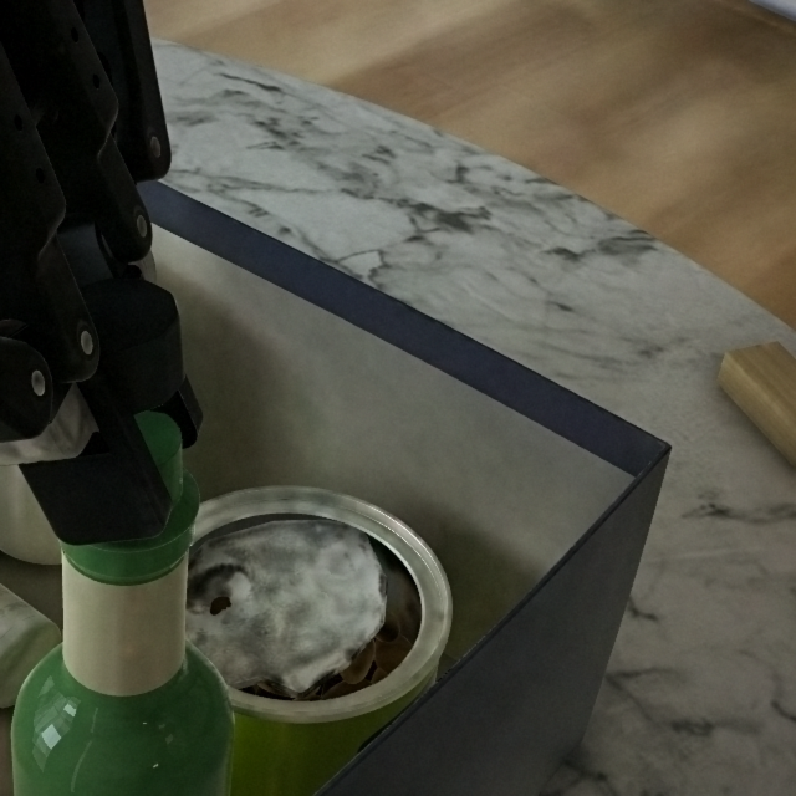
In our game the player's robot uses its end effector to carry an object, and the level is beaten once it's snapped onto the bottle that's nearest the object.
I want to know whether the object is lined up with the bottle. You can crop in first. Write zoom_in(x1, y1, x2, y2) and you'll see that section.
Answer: zoom_in(0, 280, 300, 580)
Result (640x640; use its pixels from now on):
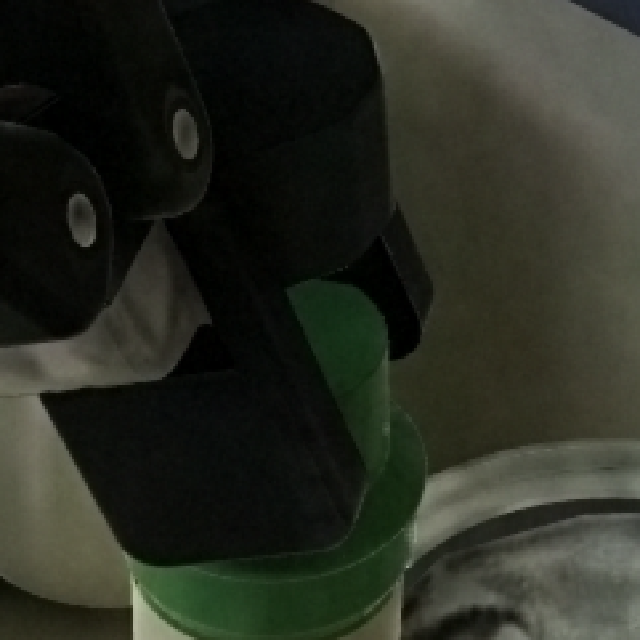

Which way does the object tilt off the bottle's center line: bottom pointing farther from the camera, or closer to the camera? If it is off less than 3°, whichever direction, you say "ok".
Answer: ok
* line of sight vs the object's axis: 52.7°
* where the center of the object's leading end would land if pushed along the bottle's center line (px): (258, 344)
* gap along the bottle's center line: 14.6 mm

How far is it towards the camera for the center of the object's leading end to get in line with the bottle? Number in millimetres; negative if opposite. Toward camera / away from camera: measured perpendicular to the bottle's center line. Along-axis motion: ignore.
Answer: -1.4

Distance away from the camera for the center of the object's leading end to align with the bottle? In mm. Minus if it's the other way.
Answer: 1.4

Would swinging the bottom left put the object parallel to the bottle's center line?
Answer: yes

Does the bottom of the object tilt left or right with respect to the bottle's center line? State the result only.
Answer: right
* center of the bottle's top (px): (271, 334)
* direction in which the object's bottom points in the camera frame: [-0.01, 0.78, 0.62]
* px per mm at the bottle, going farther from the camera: 7.5
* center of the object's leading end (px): (259, 212)
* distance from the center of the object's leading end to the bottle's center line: 1.8 mm
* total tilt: 6.1°
